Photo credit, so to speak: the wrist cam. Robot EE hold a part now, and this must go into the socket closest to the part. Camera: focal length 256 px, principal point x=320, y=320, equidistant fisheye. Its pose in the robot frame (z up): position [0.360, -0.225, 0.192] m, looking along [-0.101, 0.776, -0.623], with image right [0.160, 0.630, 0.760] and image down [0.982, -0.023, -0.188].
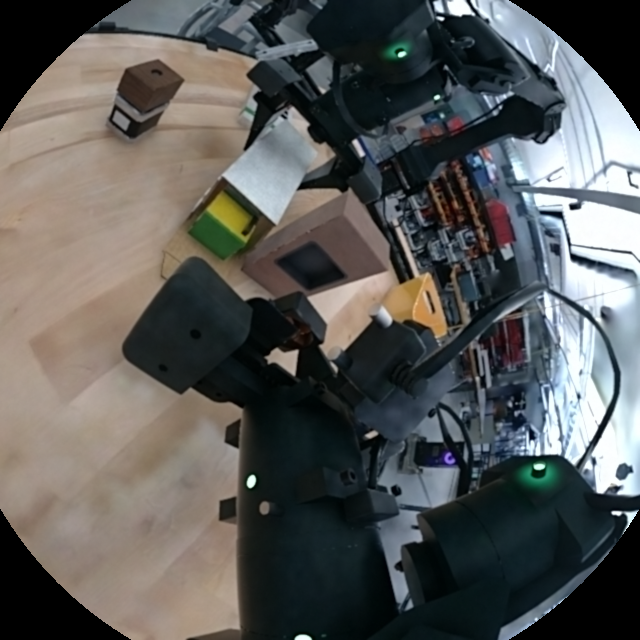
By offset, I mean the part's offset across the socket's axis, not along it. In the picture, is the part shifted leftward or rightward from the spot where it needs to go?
It's shifted leftward.
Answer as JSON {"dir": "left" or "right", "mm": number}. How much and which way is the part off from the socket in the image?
{"dir": "left", "mm": 2}
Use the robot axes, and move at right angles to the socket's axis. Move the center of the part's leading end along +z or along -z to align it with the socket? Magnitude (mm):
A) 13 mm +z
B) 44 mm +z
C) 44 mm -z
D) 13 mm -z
A
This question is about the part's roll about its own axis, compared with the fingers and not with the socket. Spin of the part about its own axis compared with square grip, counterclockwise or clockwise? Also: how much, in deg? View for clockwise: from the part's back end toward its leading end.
Clockwise, 10°
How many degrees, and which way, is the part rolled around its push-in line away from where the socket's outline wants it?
7° clockwise.
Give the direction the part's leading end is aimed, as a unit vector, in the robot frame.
[-0.76, 0.63, -0.16]
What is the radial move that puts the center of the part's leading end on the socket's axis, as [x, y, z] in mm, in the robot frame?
[-4.0, -6.4, 13.0]
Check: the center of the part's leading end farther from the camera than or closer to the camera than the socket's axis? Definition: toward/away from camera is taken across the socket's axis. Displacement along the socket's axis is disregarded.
Farther
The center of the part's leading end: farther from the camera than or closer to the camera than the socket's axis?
Farther
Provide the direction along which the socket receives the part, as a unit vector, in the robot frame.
[-0.85, 0.53, 0.00]
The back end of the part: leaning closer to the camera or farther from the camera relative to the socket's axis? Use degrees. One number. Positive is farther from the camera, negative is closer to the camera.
-12
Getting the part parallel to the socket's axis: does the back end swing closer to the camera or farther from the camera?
Farther
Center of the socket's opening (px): x=310, y=269
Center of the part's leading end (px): x=294, y=314
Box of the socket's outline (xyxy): [275, 242, 346, 290]
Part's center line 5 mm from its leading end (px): x=292, y=319
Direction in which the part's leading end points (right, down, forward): [0.16, -0.73, 0.67]
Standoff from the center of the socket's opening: 38 mm
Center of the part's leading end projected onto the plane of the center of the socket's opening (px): x=304, y=278
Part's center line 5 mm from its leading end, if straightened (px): x=292, y=320
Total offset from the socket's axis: 15 mm
